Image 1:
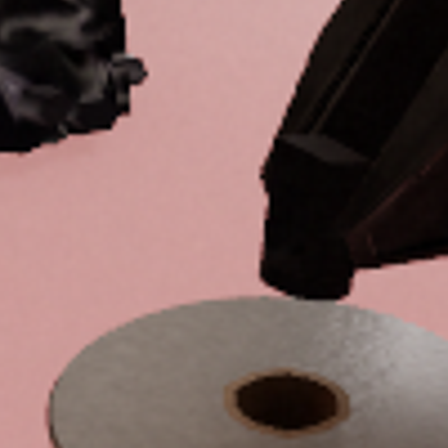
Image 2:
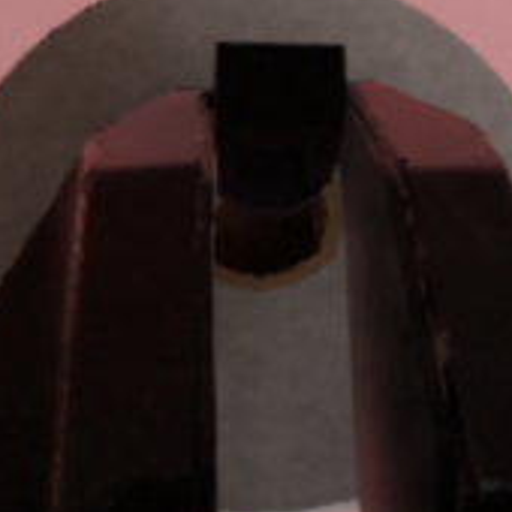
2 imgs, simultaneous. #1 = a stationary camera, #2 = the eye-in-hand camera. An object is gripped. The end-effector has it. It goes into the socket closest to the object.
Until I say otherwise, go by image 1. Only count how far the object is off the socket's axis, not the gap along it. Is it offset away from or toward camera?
Away

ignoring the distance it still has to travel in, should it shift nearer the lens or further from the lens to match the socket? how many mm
nearer the lens, 1.5 mm

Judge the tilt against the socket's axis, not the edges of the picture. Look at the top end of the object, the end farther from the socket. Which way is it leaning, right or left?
Right

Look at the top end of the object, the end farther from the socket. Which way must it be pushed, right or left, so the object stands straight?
Left

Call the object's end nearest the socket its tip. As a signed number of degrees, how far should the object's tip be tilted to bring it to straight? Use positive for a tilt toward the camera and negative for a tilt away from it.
-6°

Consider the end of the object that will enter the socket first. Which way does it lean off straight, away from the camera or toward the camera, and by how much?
Toward the camera, 6°

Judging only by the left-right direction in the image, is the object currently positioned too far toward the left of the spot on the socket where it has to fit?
No
